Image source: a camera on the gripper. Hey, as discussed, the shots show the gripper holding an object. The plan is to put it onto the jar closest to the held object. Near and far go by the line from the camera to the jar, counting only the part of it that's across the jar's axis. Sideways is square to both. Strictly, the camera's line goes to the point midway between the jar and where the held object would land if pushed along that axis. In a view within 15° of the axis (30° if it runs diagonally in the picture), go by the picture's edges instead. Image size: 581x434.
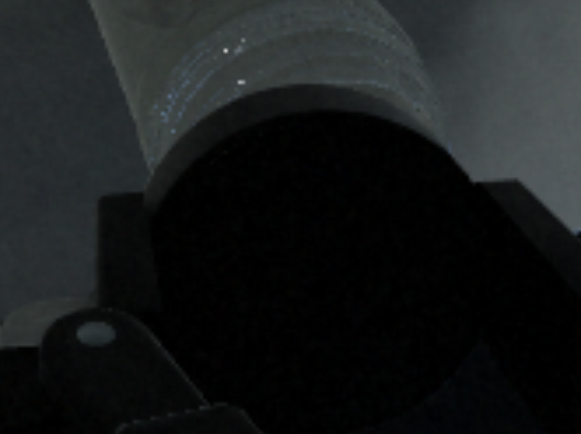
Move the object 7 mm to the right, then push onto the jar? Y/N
No. Swing the object's back end 19.2° further from the camera, pivoting on its leading end. Then make that move, and guide it straight on.
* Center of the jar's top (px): (323, 186)
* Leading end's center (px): (300, 244)
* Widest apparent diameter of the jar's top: 281 px
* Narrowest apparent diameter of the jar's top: 203 px
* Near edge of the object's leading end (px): (224, 103)
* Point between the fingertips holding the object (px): (302, 242)
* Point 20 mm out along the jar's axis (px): (373, 275)
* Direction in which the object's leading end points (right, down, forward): [0.00, -0.26, 0.96]
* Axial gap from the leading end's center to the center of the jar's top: 9 mm
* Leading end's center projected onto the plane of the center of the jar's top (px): (281, 206)
